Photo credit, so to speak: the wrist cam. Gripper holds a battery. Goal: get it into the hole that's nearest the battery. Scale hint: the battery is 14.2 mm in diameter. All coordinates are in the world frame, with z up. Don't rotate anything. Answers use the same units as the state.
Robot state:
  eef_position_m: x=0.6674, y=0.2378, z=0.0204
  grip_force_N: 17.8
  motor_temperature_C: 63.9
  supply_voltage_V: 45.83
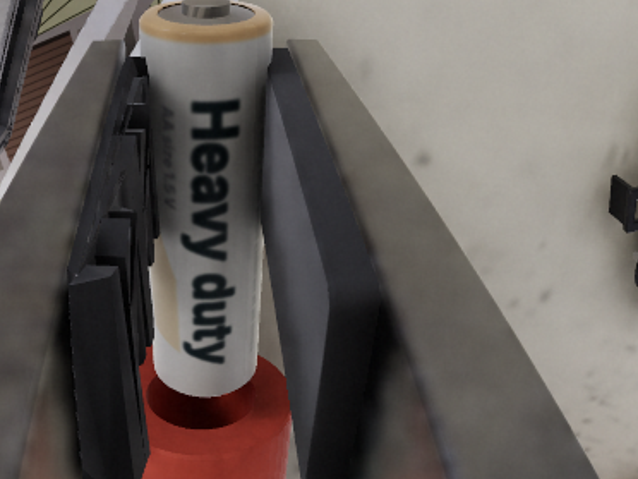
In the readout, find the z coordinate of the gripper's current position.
0.0204 m
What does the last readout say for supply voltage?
45.83 V
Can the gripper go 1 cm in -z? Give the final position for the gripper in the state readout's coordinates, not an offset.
x=0.6674, y=0.2378, z=0.0104
